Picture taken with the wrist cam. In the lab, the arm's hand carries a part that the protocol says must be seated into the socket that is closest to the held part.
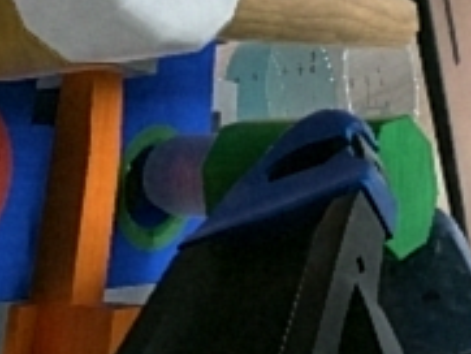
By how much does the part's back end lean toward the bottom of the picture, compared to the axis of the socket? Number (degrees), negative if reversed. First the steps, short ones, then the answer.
Leading end at (168, 172)
50 mm back along its center line: (343, 181)
If it were straight, that would be at (362, 164)
The difference has a component of 15.9 px toward the bottom of the picture
At about 5.66 px/mm, that's 15.9 / 5.66 = 2.8 mm
Its back end leans asin(2.8 / 50) = 3° that way, so its leading end points toward the top of the picture
=> 3
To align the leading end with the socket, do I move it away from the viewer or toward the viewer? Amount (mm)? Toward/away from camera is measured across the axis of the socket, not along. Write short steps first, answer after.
Leading end at (168, 172), socket at (157, 186)
Gap along the axis ≈ 5.5 mm
Pushed straight in, it lands at (150, 173)
Its miss has a component of 8.1 px toward the viewer
Scale that way ≈ 3.08 px/mm
Offset = 8.1 / 3.08 = 2.6 mm
=> away, 2.6 mm
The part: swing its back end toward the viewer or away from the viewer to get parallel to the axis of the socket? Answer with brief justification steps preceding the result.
If it were straight, the part would be seen about 47° from end-on
It's seen about 40° from end-on
Its back end leans 47 - 40 = 7° toward the viewer, so its leading end points away from the viewer
=> away
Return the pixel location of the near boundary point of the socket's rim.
(125, 187)
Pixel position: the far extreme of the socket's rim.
(186, 184)
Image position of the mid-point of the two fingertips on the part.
(366, 135)
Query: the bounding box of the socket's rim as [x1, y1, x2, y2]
[126, 141, 186, 233]
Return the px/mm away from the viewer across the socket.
3.1
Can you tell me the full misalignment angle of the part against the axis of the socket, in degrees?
8 deg
